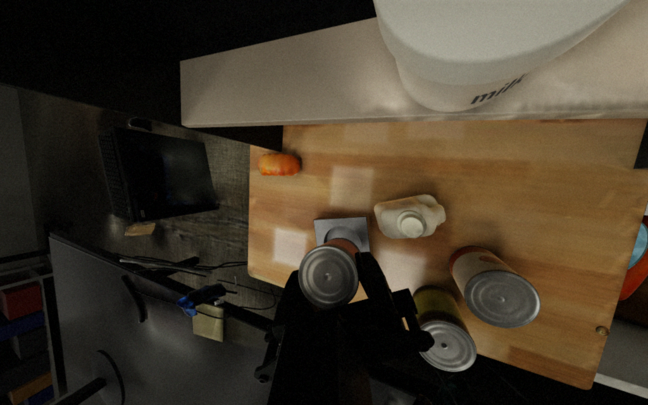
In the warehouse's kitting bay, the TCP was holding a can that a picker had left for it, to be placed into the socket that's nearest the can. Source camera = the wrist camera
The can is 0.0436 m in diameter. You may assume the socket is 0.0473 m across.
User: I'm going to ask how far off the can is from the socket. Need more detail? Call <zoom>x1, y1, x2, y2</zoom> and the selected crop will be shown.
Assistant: <zoom>290, 190, 430, 330</zoom>
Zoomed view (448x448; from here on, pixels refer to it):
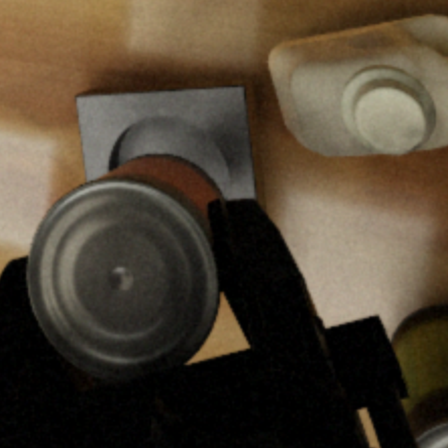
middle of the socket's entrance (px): [166, 178]
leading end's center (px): [160, 223]
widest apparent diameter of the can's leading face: 144 px
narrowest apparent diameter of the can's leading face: 134 px
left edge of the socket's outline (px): [108, 170]
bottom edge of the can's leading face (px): [158, 294]
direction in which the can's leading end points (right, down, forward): [0.23, 0.09, 0.97]
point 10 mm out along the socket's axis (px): [158, 187]
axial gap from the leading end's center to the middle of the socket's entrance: 0.0363 m
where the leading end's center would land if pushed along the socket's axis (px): [190, 186]
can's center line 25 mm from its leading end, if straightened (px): [133, 256]

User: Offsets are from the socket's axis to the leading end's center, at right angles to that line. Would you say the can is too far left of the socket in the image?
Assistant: No

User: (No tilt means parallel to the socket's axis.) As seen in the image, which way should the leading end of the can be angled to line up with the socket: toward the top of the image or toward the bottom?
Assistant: top

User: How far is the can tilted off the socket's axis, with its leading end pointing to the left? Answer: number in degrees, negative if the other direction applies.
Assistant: 9

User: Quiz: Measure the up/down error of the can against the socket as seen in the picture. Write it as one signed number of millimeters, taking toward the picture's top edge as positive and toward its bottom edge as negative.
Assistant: -1.8 mm

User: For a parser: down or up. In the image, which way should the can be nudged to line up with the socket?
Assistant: up
